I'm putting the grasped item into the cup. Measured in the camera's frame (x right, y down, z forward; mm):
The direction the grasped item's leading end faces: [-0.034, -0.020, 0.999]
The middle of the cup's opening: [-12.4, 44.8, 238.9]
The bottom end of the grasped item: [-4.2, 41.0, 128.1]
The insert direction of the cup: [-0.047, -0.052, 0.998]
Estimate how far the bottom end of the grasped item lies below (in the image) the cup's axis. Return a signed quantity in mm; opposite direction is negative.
-9.5
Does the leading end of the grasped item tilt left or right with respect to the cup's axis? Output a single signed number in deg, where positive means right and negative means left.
0.8
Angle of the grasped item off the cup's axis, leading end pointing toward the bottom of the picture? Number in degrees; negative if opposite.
1.8
